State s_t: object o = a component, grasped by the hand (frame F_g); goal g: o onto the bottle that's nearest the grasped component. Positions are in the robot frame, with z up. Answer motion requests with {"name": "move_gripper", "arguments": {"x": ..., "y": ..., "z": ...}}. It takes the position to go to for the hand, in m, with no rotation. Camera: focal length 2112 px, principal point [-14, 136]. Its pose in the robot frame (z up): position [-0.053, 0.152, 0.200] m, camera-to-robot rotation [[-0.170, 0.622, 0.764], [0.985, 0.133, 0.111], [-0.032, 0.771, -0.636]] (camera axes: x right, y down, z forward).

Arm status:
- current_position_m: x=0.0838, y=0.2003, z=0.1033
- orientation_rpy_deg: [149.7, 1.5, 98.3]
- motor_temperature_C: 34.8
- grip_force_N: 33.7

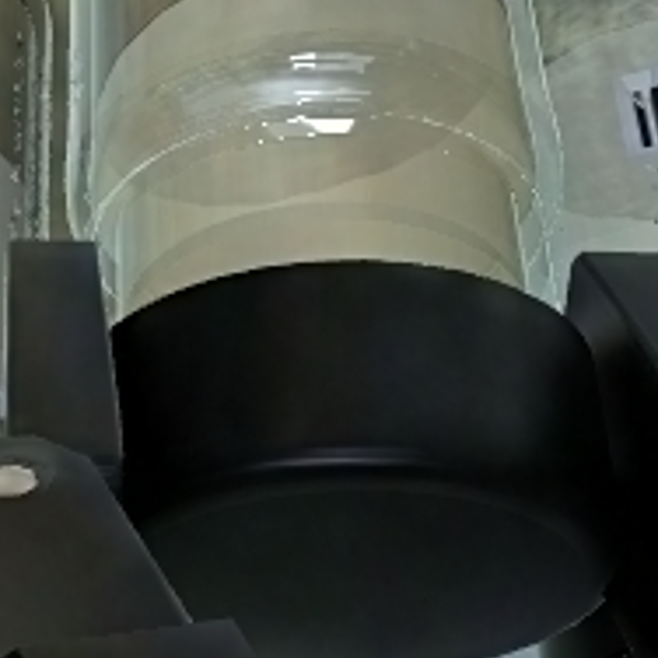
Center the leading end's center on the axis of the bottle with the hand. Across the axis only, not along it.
{"name": "move_gripper", "arguments": {"x": 0.0837, "y": 0.2001, "z": 0.1033}}
